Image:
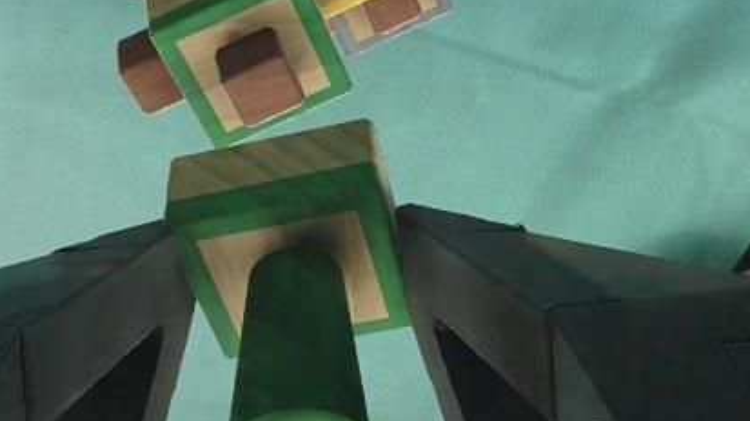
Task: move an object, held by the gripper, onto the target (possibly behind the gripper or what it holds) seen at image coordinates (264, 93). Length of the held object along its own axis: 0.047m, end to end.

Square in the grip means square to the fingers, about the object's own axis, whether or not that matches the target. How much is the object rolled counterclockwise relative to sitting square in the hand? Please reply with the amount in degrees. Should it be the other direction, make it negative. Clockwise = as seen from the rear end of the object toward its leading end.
12

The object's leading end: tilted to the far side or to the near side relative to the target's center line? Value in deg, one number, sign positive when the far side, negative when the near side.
-4

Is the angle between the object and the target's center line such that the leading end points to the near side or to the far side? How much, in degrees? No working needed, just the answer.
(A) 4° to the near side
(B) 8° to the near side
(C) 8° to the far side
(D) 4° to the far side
A

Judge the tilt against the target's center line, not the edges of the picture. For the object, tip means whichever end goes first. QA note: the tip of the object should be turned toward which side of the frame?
Left

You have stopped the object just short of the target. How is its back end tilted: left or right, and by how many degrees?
Left, 10°

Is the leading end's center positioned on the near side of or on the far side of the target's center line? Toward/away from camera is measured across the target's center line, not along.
near side

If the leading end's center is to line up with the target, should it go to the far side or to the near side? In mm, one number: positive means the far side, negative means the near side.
2.8

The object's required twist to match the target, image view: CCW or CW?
CCW

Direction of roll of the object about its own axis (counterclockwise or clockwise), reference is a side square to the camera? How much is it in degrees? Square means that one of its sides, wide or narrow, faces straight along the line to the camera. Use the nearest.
counterclockwise, 14°

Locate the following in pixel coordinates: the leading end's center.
(294,208)

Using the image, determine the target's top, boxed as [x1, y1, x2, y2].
[219, 53, 307, 132]

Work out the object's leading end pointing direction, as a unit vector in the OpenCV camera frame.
[-0.04, -0.67, 0.74]

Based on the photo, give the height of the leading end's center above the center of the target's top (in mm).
40.0 mm

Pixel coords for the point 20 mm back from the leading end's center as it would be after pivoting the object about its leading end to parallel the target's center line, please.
(318,290)

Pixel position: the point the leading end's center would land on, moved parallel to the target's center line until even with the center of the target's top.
(258,82)
